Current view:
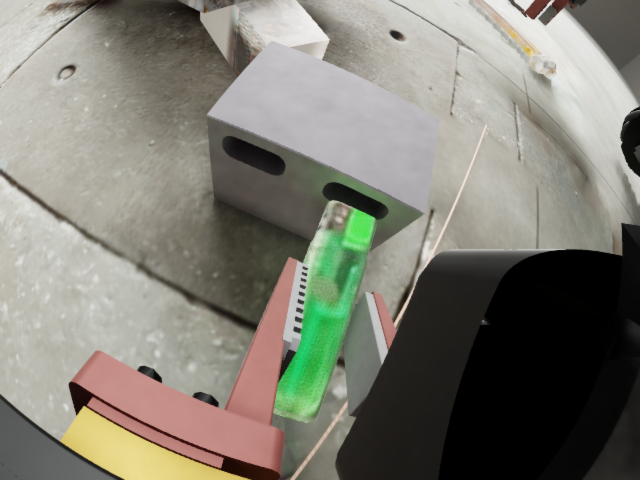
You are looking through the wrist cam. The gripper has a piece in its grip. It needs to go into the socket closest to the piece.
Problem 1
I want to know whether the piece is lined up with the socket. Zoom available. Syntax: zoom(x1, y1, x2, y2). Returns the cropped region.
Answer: zoom(170, 70, 510, 410)
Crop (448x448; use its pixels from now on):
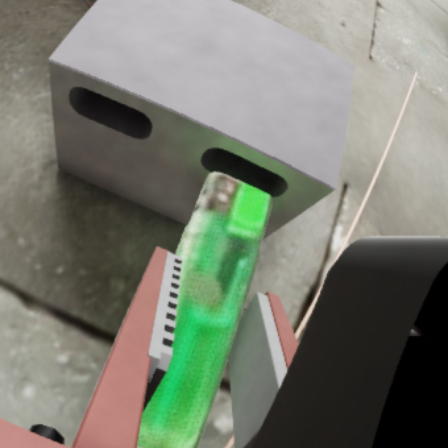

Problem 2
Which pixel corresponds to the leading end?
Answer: (239, 190)

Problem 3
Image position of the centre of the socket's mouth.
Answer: (244, 173)

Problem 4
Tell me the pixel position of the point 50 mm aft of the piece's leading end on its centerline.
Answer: (186, 348)

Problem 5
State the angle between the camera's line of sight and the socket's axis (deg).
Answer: 58°

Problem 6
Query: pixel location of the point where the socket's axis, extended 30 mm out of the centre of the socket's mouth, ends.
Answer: (211, 269)

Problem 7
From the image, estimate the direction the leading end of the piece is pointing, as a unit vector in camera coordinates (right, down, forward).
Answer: [0.32, -0.87, 0.38]

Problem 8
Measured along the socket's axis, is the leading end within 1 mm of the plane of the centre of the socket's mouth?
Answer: yes

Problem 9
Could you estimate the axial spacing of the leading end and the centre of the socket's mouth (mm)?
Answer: 0.2 mm

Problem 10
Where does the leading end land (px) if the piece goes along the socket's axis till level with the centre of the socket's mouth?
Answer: (239, 189)

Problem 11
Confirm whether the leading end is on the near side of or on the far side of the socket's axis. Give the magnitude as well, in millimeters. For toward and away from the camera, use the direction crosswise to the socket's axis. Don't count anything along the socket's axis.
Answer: far side, 9.4 mm

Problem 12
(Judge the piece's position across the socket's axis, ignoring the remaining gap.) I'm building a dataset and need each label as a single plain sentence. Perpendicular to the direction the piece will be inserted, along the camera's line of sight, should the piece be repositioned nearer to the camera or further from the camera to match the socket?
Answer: It should be repositioned nearer to the camera.
